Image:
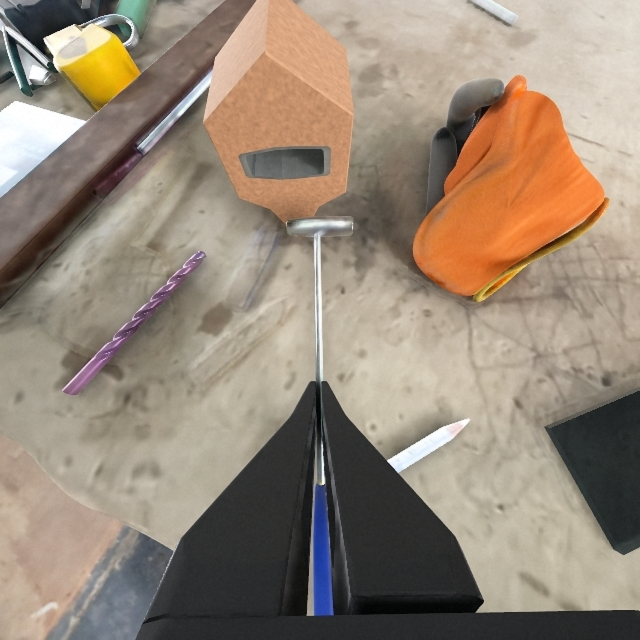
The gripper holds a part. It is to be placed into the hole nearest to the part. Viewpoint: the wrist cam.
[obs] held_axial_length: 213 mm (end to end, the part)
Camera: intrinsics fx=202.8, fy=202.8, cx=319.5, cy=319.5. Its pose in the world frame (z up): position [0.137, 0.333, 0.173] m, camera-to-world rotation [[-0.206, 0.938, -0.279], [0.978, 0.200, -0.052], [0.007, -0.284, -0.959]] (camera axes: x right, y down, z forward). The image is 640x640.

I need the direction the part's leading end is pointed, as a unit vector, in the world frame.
[-0.96, -0.23, 0.15]

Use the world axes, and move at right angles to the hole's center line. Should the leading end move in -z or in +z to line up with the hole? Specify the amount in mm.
+z, 13.6 mm

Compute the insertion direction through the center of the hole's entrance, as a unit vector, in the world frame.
[-0.97, -0.24, 0.00]

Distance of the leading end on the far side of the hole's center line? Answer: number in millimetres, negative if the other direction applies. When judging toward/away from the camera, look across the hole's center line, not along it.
+12.5

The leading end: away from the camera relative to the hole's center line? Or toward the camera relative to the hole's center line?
away

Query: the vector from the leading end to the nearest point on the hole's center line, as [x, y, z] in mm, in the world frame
[4.3, -17.3, 13.6]

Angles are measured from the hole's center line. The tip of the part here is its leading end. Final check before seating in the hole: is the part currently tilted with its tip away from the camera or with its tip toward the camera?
It is tilted with its tip 9° toward the camera.

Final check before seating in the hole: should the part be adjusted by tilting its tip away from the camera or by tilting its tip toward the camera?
It should be adjusted by tilting its tip 9° away from the camera.
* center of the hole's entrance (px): (286, 164)
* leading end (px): (319, 217)
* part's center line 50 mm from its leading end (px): (321, 301)
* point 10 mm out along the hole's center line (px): (285, 177)
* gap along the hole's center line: 24.0 mm
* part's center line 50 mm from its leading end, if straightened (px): (323, 296)
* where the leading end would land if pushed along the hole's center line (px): (318, 186)
